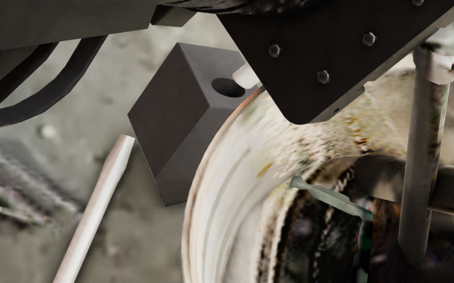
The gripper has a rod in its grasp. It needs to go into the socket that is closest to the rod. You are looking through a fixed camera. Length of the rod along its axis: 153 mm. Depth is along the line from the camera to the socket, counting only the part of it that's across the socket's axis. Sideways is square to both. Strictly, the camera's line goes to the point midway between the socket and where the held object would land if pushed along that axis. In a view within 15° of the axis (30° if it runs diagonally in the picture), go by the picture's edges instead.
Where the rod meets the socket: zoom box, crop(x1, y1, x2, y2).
crop(190, 30, 290, 130)
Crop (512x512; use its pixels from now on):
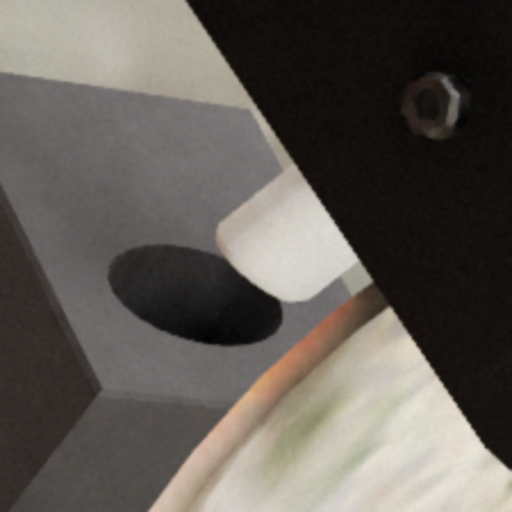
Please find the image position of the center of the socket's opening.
[196, 295]
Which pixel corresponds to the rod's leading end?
[257, 267]
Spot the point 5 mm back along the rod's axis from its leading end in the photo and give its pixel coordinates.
[306, 228]
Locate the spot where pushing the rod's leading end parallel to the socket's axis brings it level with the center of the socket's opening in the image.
[212, 325]
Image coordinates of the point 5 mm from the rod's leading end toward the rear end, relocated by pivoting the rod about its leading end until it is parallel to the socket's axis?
[291, 223]
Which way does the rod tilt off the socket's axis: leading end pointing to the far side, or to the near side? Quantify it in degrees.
near side, 15 degrees
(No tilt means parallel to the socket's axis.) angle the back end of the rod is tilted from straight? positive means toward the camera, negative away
-15°
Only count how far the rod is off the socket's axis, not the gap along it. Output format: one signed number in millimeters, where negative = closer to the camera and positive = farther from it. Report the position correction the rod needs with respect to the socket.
2.1
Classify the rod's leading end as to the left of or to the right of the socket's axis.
right
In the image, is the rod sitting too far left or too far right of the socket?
Right
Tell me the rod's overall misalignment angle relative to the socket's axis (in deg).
20 degrees
